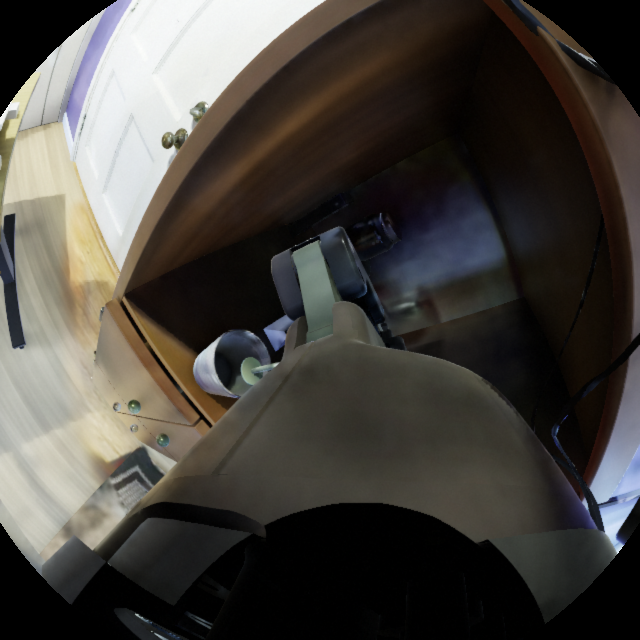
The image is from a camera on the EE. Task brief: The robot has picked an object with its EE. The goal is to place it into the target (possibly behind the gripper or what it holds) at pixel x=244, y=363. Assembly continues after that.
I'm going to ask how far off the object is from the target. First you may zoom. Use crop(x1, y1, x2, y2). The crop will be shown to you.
crop(150, 280, 320, 450)
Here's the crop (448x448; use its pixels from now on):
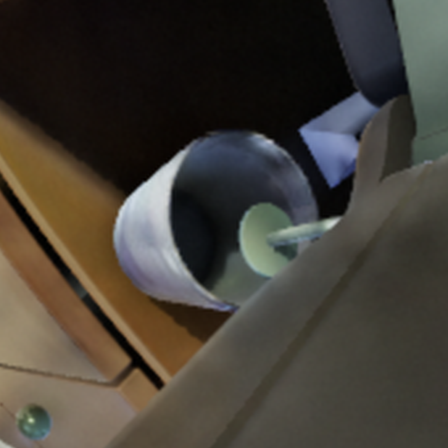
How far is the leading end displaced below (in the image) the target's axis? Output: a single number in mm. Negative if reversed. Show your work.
Leading end at (267, 240), target at (248, 218)
Gap along the axis ≈ 9.8 mm
Pushed straight in, it lands at (251, 244)
Its miss has a component of 25.7 px toward the bottom of the picture
Scale that way ≈ 2.79 px/mm
Offset = 25.7 / 2.79 = 9.2 mm
Answer: 9.2
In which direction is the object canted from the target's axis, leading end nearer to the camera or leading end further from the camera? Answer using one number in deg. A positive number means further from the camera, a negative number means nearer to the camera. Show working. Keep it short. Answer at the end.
If it were straight, the object would be seen about 36° from end-on
It's seen about 42° from end-on
Its tail end leans 42 - 36 = 6° further from the camera, so its leading end points nearer to the camera
Answer: -6
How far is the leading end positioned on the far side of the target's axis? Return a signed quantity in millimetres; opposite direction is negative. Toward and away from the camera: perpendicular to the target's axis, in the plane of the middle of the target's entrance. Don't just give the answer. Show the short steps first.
Leading end at (267, 240), target at (248, 218)
Gap along the axis ≈ 9.8 mm
Pushed straight in, it lands at (251, 244)
Its miss has a component of 3.6 px nearer to the camera
Scale that way ≈ 2.26 px/mm
Offset = 3.6 / 2.26 = 1.6 mm
Answer: -1.6
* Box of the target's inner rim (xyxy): [170, 132, 317, 306]
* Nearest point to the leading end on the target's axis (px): (263, 214)
